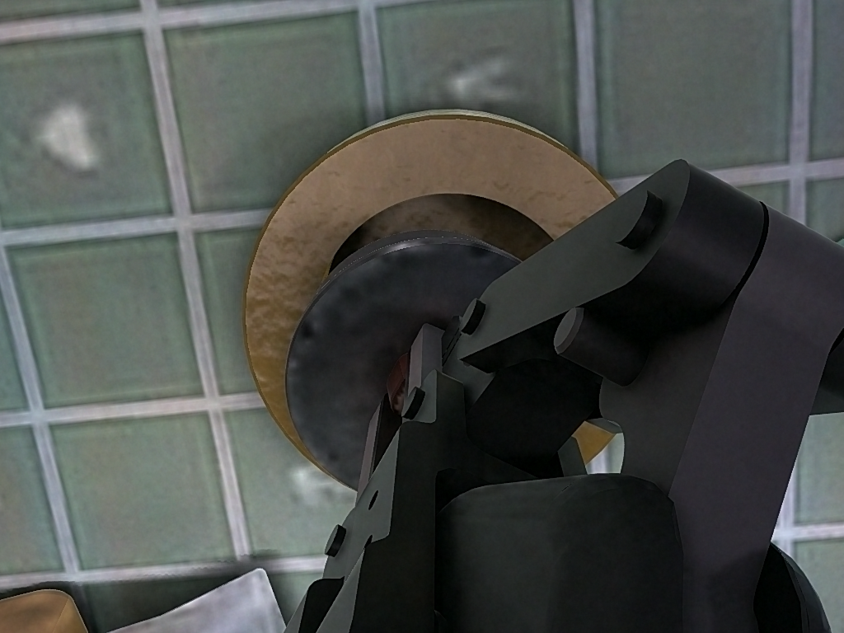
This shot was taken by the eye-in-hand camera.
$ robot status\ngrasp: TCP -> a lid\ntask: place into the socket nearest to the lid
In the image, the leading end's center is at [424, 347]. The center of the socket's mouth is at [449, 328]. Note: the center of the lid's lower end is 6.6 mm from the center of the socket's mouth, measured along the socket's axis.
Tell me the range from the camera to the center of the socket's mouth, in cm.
19.9 cm
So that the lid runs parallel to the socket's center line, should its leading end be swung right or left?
right
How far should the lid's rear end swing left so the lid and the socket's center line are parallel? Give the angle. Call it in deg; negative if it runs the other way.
9
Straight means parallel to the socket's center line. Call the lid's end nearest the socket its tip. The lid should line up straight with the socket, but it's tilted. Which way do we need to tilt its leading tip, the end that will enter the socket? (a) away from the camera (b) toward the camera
a
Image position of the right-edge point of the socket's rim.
[584, 332]
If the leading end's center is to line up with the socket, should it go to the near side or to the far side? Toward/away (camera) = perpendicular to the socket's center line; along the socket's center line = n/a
near side
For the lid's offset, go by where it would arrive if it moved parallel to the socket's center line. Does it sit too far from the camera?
Yes.
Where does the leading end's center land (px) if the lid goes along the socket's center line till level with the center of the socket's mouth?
[424, 338]
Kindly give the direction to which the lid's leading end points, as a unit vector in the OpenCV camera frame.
[-0.13, -0.40, 0.91]
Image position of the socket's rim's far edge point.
[444, 451]
